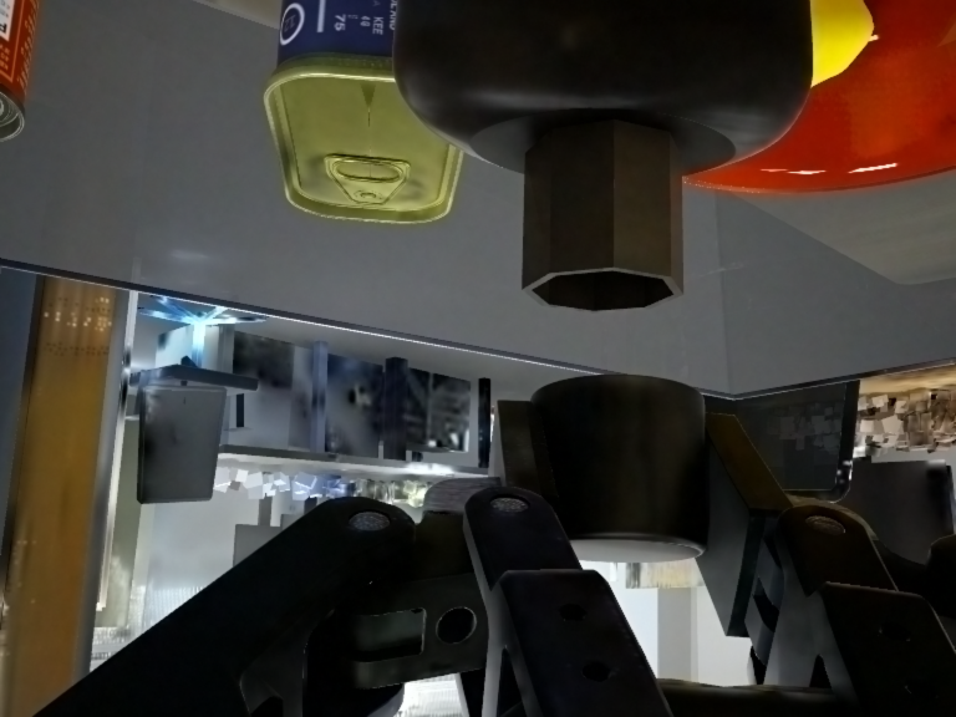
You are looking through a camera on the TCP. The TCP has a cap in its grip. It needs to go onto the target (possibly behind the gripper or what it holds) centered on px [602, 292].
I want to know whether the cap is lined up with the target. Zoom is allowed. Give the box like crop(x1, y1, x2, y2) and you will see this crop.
crop(350, 207, 860, 717)
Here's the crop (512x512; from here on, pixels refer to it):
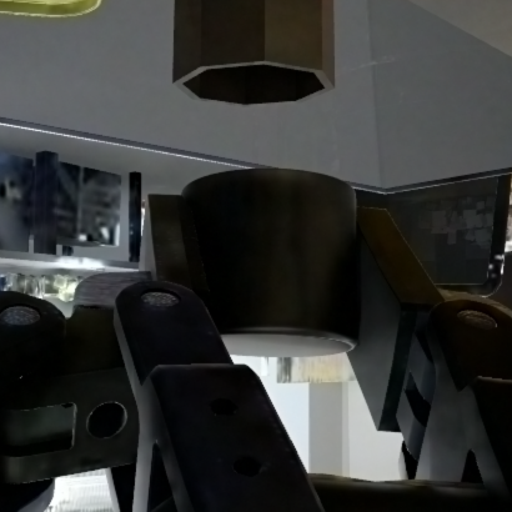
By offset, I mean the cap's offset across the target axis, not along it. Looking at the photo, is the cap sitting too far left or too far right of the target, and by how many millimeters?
Too far right, 2.3 mm
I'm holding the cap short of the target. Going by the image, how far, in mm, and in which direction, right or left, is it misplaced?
2.3 mm, right
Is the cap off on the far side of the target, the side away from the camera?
Yes
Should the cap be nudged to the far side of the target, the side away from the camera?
No
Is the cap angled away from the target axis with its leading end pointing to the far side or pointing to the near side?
Far side
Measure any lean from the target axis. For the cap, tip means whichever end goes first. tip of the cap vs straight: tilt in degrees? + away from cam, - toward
+7°
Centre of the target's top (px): [253, 86]
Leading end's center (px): [267, 193]
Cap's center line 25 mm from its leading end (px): [266, 337]
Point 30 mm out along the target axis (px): [252, 278]
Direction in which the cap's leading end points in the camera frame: [0.05, -0.95, 0.32]
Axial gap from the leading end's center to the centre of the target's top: 13.4 mm
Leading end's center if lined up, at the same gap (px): [253, 170]
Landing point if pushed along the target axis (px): [267, 119]
